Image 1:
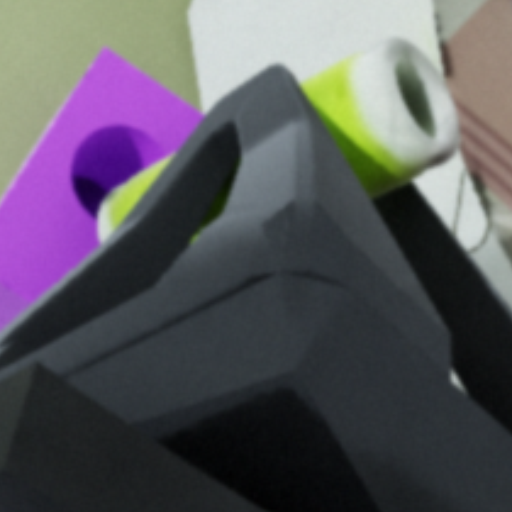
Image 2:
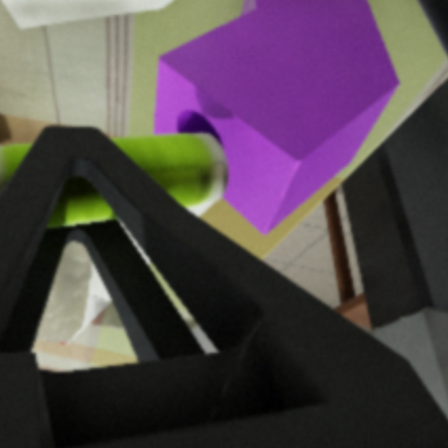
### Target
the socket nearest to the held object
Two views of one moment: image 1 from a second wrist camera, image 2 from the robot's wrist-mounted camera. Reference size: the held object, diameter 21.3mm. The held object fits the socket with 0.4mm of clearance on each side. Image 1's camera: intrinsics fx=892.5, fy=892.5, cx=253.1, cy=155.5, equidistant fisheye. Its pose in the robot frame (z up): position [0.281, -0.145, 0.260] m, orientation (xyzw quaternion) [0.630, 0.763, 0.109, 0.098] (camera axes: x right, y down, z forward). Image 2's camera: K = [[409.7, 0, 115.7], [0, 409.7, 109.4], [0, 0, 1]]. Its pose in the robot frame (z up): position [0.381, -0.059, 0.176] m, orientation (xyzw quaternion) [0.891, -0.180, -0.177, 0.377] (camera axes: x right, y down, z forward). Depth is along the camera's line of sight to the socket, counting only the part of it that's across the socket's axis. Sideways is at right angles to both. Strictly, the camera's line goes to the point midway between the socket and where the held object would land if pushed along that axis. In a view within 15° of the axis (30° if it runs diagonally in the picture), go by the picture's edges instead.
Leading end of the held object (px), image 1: (137, 238)
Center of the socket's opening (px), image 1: (123, 176)
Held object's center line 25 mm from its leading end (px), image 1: (231, 192)
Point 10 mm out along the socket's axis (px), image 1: (138, 162)
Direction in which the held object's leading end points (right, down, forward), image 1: [-0.73, 0.37, 0.58]
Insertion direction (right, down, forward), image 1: [-0.43, 0.29, 0.86]
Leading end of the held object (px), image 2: (208, 167)
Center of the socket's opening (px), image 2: (199, 139)
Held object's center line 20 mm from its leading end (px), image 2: (148, 173)
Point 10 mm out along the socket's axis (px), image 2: (177, 153)
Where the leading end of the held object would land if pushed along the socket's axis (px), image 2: (233, 150)
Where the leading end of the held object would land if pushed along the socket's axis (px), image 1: (120, 249)

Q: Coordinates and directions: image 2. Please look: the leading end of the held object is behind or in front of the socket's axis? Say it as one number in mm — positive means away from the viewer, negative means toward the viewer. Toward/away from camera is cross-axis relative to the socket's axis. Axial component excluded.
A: -12.3

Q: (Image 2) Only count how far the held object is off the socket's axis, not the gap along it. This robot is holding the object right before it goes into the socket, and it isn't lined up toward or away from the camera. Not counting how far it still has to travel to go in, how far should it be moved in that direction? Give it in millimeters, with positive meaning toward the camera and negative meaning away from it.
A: -12.3 mm

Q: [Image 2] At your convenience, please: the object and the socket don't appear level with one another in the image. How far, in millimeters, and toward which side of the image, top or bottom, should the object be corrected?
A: Toward the top, 8.9 mm

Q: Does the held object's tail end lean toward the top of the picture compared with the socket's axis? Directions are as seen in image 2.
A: Yes

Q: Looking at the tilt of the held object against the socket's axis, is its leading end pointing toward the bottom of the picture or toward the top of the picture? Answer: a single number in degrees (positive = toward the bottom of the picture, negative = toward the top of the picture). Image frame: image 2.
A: 23.5

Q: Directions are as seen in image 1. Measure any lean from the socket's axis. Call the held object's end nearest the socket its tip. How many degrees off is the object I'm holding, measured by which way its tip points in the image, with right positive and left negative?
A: -21.6°

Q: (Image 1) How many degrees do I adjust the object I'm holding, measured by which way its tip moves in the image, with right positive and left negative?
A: 21.6°

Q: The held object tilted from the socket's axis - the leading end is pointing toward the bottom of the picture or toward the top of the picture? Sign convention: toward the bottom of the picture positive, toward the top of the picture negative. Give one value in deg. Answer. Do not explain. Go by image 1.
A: 9.8

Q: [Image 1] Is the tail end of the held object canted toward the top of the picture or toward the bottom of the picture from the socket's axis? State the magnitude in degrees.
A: Up, 9.8°
